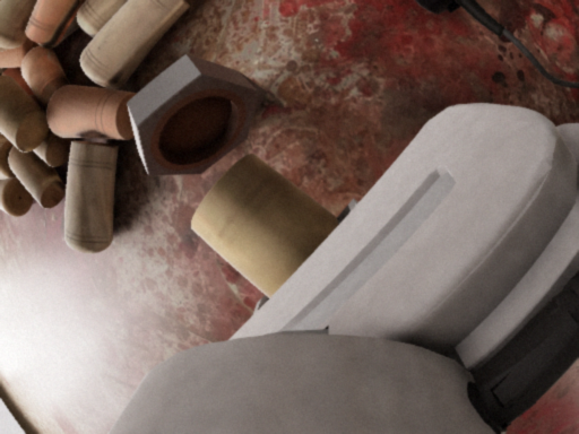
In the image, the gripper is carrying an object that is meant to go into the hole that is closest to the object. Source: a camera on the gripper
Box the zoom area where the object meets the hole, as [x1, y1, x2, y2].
[30, 0, 360, 330]
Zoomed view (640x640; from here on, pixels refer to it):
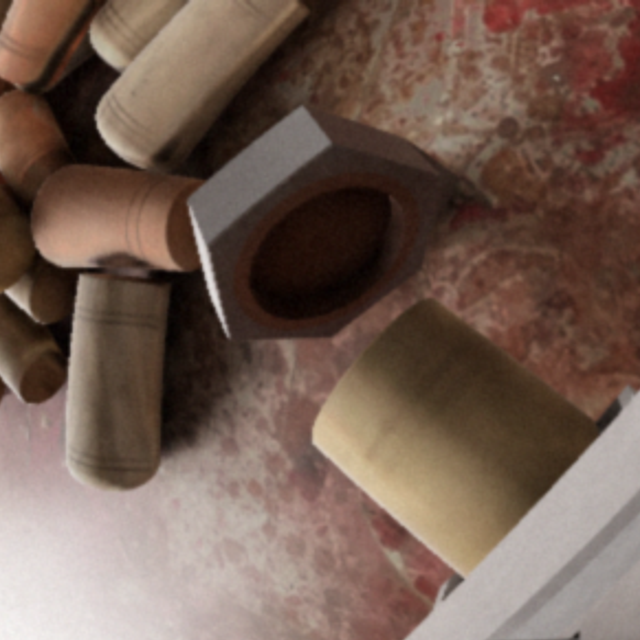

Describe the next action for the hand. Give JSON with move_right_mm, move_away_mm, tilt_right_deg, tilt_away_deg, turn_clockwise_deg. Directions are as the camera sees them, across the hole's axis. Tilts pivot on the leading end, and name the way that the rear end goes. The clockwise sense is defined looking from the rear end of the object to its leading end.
{"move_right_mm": 7.2, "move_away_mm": -0.6, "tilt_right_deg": -17, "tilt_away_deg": -17, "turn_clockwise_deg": 0}
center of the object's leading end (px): (373, 370)
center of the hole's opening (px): (330, 258)
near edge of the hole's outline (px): (299, 204)
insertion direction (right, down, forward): [-0.56, -0.78, 0.28]
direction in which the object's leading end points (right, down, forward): [-0.77, -0.64, -0.05]
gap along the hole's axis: 46 mm
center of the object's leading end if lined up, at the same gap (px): (393, 356)
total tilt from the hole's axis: 24°
